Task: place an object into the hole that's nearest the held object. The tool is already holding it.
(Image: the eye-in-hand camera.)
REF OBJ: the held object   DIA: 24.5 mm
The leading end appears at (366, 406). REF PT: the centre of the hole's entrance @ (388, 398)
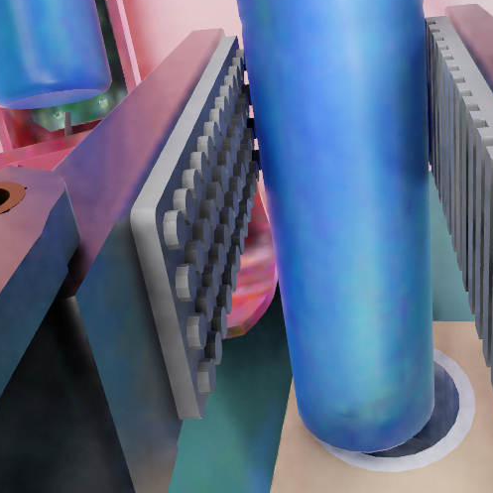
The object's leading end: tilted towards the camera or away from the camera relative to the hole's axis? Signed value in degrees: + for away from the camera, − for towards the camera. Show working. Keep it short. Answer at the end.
If it were straight, the object would be seen about 40° from end-on
It's seen about 45° from end-on
Its rear end leans 45 - 40 = 5° away from the camera, so its leading end points towards the camera
=> -5
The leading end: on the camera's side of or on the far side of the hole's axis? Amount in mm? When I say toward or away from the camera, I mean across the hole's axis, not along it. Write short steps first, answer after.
Leading end at (366, 406), hole at (388, 398)
Gap along the axis ≈ 1.0 mm
Pushed straight in, it lands at (366, 409)
Its miss has a component of 10.1 px towards the camera
Scale that way ≈ 4.32 px/mm
Offset = 10.1 / 4.32 = 2.3 mm
=> camera's side, 2.3 mm
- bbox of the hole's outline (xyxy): [318, 348, 459, 457]
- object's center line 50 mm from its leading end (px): (344, 155)
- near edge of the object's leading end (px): (369, 458)
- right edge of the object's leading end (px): (432, 402)
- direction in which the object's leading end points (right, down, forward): [0.10, 0.87, 0.48]
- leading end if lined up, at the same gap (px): (388, 394)
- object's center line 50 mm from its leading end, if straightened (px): (344, 169)
